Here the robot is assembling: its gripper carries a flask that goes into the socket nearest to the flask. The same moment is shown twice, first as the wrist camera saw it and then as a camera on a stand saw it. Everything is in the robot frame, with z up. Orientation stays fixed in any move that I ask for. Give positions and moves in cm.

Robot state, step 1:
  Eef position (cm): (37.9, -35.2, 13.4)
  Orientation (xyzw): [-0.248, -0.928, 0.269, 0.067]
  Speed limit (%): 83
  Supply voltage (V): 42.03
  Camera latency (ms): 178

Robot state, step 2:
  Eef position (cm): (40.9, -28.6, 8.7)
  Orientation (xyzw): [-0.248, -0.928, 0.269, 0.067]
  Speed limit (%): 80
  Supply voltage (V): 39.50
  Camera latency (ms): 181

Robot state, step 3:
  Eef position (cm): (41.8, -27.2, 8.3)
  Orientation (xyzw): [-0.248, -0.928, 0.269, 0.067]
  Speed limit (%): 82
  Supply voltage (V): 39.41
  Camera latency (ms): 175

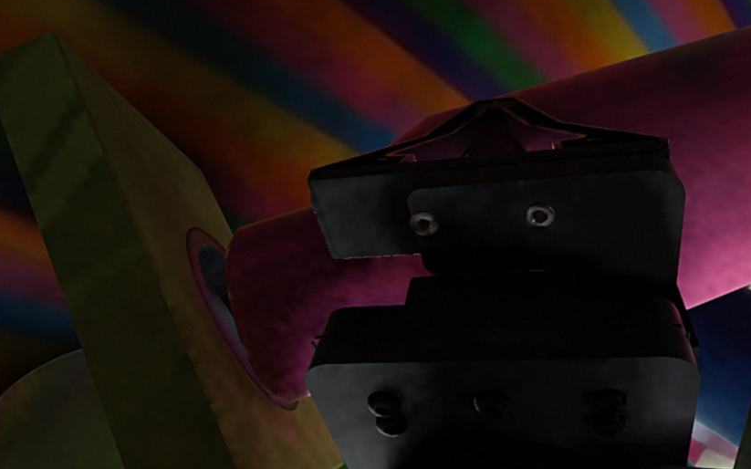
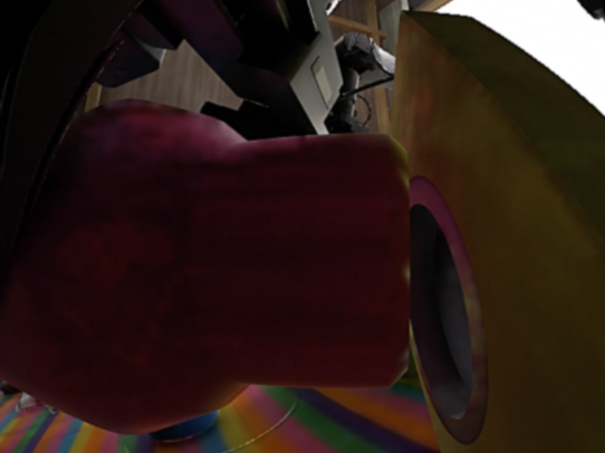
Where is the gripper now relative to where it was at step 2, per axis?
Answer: (0.9, 1.4, -0.4)
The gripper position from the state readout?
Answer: (41.8, -27.2, 8.3)
